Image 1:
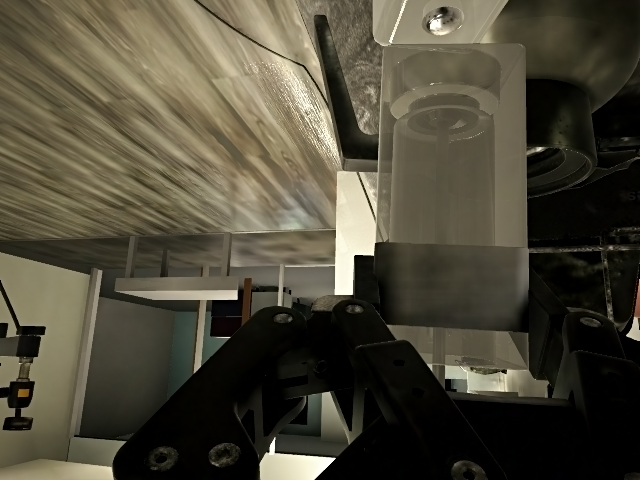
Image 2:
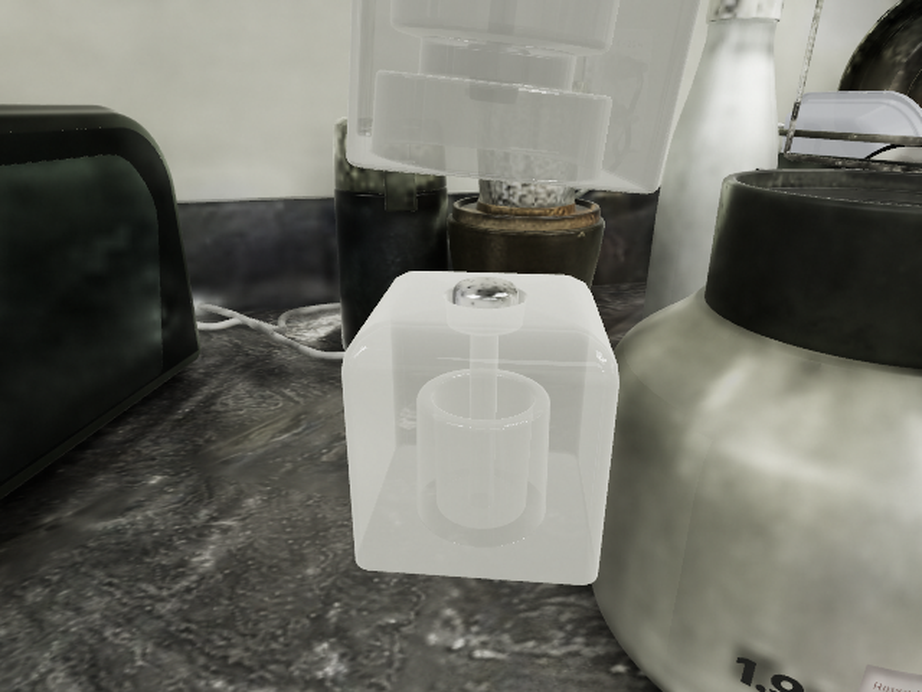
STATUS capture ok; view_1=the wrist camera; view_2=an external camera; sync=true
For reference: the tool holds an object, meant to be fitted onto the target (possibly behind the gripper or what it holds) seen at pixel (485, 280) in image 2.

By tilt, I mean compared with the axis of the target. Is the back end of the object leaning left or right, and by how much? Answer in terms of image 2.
Right, 5.8°

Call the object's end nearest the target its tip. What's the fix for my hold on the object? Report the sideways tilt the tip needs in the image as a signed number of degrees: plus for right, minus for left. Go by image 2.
5.8°

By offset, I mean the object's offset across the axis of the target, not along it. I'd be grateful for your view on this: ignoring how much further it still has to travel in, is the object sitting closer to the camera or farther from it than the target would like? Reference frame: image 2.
closer

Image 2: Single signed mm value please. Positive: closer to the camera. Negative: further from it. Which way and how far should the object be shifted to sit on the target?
-1

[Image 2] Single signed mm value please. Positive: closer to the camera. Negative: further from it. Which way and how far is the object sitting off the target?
1
